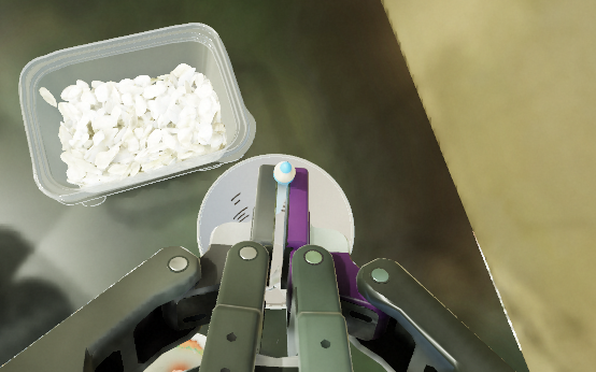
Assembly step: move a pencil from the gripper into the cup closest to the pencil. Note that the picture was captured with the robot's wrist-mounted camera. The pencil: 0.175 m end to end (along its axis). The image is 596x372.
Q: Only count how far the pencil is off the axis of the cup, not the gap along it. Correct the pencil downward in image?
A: Yes
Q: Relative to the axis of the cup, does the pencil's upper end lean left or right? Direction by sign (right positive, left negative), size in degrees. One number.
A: -0.6
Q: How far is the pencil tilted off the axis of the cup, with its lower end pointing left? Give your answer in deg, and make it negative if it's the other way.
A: -0.6
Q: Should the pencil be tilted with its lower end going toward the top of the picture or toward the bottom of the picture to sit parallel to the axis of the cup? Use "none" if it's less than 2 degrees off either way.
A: Down
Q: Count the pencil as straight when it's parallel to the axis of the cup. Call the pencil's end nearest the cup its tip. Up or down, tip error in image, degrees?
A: Up 11.6°
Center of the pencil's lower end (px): (275, 208)
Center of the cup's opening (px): (276, 227)
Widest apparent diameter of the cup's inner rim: 151 px
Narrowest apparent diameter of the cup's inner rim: 147 px
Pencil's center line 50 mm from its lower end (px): (277, 201)
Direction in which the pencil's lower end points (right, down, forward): [-0.06, 0.16, 0.98]
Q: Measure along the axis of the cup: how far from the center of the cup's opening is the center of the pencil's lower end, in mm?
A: Unclear when looking along the axis: roughly 0 to 19 mm. A side view would help.
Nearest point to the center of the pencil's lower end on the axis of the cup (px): (276, 224)
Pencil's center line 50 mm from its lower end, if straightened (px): (278, 182)
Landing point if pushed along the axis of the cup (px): (275, 212)
